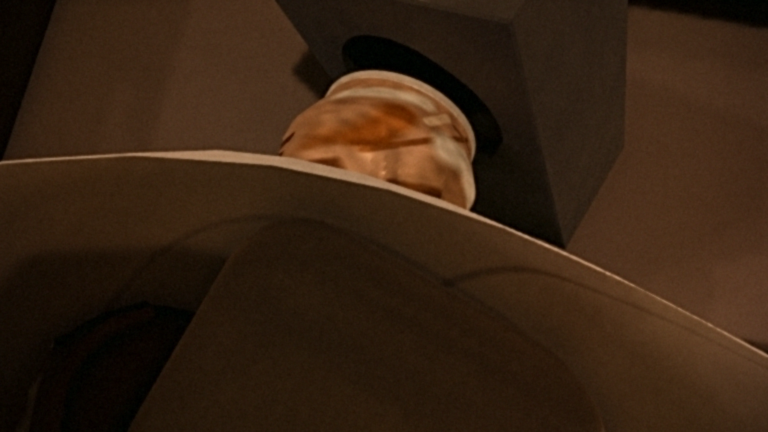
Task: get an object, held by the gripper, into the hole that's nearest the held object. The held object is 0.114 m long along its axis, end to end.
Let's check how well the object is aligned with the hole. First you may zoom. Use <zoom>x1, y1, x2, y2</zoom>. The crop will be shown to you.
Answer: <zoom>290, 0, 620, 330</zoom>
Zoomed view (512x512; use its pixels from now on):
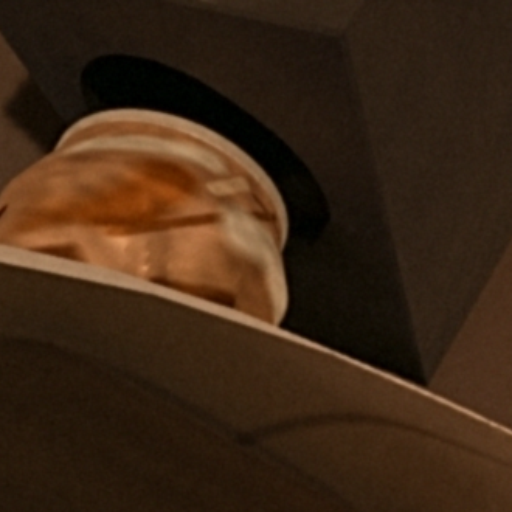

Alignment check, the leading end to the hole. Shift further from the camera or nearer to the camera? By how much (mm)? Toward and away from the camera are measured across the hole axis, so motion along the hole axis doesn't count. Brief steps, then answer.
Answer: Leading end at (168, 202), hole at (201, 160)
Gap along the axis ≈ 13.9 mm
Pushed straight in, it lands at (201, 153)
Its miss has a component of 5.5 px nearer to the camera
Scale that way ≈ 1.7 px/mm
Offset = 5.5 / 1.7 = 3.2 mm
=> 3.2 mm further

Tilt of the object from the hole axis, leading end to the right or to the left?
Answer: Left

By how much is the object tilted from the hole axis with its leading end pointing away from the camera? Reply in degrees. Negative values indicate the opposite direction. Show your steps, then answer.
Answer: If it were straight, the object would be seen about 72° from end-on
It's seen about 53° from end-on
Its rear end leans 72 - 53 = 19° nearer to the camera, so its leading end points further from the camera
=> 19
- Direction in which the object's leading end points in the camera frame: [0.34, -0.82, 0.46]
